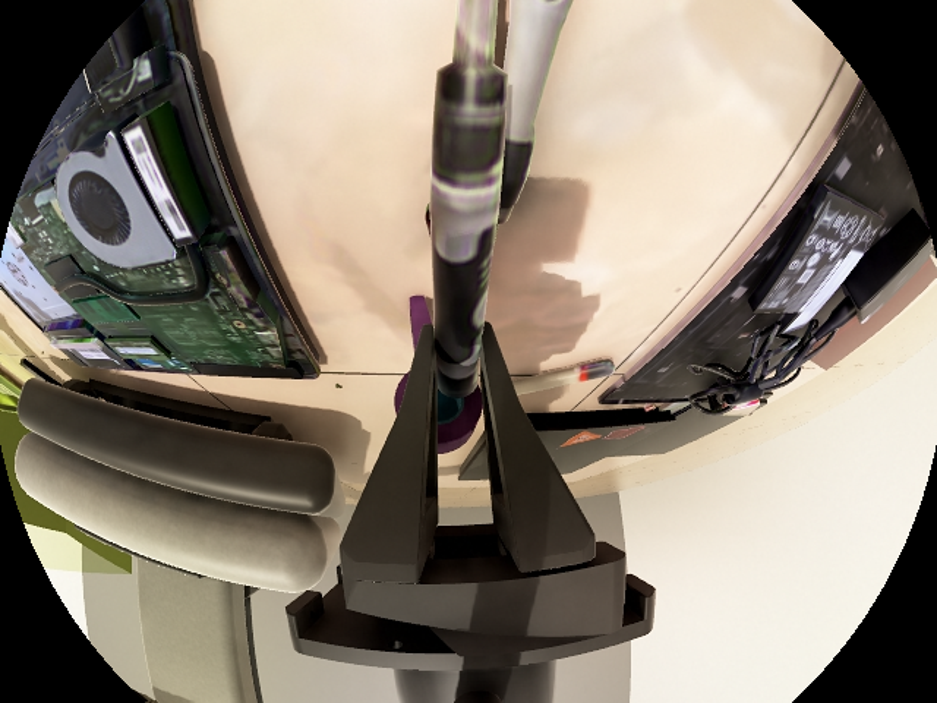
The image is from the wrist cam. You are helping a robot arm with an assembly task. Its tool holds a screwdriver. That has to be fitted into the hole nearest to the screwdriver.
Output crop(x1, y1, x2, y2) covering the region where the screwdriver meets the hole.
crop(380, 250, 580, 450)
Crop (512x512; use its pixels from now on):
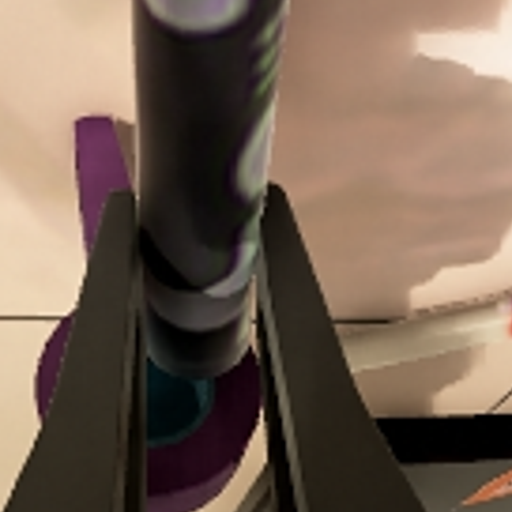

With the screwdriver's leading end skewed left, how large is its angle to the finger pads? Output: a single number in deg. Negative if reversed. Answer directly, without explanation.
2

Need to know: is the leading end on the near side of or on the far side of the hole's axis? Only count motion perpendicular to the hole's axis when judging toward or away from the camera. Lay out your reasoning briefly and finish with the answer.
Leading end at (195, 333), hole at (149, 384)
Gap along the axis ≈ 3.1 mm
Pushed straight in, it lands at (194, 340)
Its miss has a component of 50.0 px to the far side
Scale that way ≈ 5.39 px/mm
Offset = 50.0 / 5.39 = 9.3 mm
Answer: far side

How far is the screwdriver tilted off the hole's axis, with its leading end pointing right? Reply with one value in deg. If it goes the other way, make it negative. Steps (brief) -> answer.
Leading end at (195, 333)
50 mm back along its center line: (202, 150)
If it were straight, that would be at (232, 153)
The difference has a component of 30.0 px left
At about 8.44 px/mm, that's 30.0 / 8.44 = 3.6 mm
Its back end leans asin(3.6 / 50) = 4° that way, so its leading end points right
Answer: 4
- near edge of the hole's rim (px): (140, 439)
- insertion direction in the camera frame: [-0.12, 0.50, 0.86]
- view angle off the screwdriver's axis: 25°
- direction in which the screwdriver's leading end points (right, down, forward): [-0.05, 0.51, 0.86]
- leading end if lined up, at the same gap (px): (150, 377)
